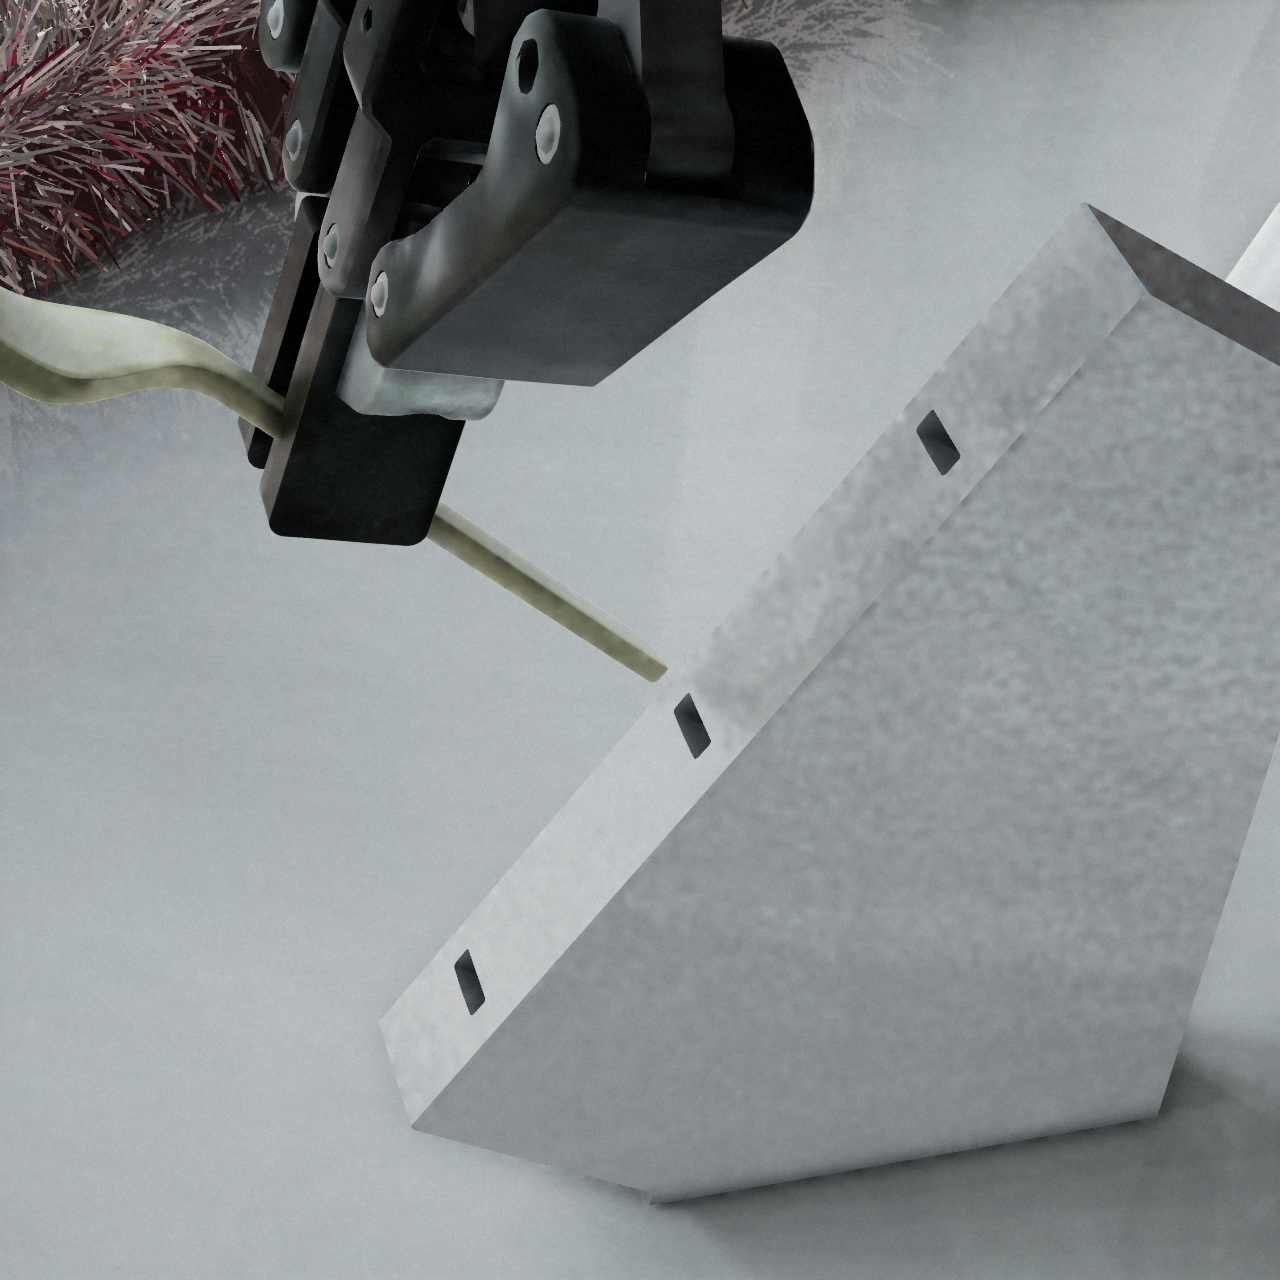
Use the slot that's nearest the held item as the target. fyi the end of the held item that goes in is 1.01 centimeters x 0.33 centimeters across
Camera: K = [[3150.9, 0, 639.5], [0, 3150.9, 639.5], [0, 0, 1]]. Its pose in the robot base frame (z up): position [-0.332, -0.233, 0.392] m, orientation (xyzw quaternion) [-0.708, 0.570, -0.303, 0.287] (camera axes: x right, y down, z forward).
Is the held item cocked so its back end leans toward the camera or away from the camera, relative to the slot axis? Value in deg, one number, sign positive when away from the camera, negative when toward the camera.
-5
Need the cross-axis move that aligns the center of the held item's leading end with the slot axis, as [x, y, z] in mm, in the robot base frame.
[-5.5, 0.0, -3.8]
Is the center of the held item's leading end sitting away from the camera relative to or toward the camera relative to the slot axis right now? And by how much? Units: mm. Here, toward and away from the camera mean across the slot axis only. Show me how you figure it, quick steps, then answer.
Leading end at (648, 661), slot at (691, 726)
Gap along the axis ≈ 9.8 mm
Pushed straight in, it lands at (700, 681)
Its miss has a component of 8.2 px away from the camera
Scale that way ≈ 4.26 px/mm
Offset = 8.2 / 4.26 = 1.9 mm
Answer: 1.9 mm away
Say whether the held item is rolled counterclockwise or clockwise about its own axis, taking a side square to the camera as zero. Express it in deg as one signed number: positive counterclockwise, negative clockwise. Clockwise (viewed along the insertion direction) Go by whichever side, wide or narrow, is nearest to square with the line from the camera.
-12
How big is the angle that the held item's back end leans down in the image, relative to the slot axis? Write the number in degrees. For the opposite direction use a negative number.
-9
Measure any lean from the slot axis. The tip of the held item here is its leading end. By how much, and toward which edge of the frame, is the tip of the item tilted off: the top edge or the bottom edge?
9° toward the bottom edge
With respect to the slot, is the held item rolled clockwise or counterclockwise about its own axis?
counterclockwise
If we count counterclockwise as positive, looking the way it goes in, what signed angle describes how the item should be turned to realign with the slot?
-11°
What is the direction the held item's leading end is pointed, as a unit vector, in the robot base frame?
[0.33, -0.66, -0.67]
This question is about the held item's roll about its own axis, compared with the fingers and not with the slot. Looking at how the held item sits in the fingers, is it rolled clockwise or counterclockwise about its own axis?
counterclockwise
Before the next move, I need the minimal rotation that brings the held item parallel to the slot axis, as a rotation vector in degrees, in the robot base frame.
[-9, -5, 0]
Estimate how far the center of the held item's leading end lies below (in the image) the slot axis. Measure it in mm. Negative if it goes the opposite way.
-6.4
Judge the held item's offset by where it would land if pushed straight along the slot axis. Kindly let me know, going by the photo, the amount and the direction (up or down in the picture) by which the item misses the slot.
Up, 6.4 mm
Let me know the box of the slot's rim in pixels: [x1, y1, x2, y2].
[672, 691, 711, 761]
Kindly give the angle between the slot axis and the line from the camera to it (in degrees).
53
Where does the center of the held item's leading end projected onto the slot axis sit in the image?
(639, 706)
